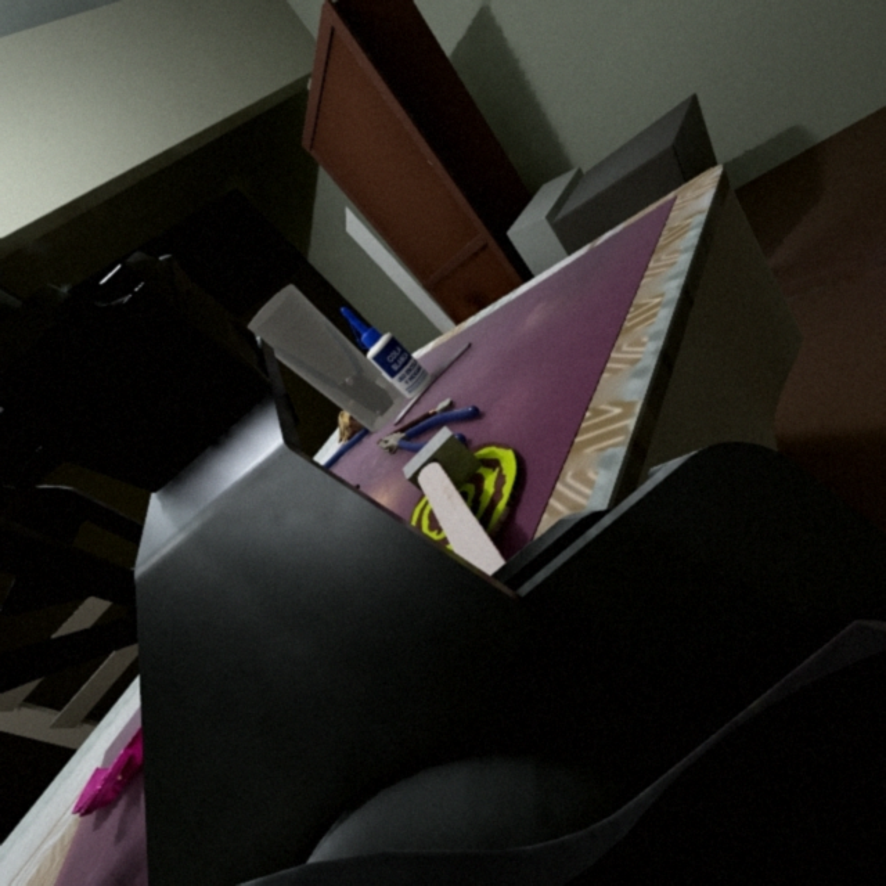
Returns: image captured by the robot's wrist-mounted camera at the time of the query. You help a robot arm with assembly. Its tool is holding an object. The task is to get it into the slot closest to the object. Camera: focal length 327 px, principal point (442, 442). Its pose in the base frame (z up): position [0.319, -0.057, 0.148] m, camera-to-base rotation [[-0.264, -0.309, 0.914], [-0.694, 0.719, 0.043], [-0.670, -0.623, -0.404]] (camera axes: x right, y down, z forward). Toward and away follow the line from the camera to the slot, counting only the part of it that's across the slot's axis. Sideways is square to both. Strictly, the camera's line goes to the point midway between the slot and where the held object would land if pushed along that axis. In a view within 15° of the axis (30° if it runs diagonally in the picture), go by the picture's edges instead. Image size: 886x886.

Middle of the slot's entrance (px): (427, 469)
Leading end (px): (426, 468)
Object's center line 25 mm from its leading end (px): (436, 485)
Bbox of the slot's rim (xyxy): [415, 457, 439, 481]
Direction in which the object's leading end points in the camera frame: [-0.32, -0.41, 0.86]
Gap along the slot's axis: 2.3 mm
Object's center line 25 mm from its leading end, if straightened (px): (434, 482)
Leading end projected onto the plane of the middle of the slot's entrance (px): (426, 467)

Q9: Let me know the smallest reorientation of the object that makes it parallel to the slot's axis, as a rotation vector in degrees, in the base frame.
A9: [0, 7, 2]

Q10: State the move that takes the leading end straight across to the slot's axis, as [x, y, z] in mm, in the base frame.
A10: [0.0, 0.5, -2.3]

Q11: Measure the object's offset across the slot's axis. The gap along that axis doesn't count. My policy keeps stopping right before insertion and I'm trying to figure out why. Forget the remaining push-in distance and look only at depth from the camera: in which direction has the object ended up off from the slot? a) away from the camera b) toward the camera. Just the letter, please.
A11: b

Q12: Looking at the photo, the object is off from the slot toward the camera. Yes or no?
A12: Yes

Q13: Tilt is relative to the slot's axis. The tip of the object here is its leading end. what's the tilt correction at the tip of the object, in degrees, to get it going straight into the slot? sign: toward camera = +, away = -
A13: -7.2°

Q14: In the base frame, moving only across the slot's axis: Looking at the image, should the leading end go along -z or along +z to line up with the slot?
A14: -z

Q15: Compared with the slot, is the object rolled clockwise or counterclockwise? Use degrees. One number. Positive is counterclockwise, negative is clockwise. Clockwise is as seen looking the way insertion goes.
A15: -4.9

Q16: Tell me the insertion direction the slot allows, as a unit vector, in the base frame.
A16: [1.00, 0.00, 0.00]
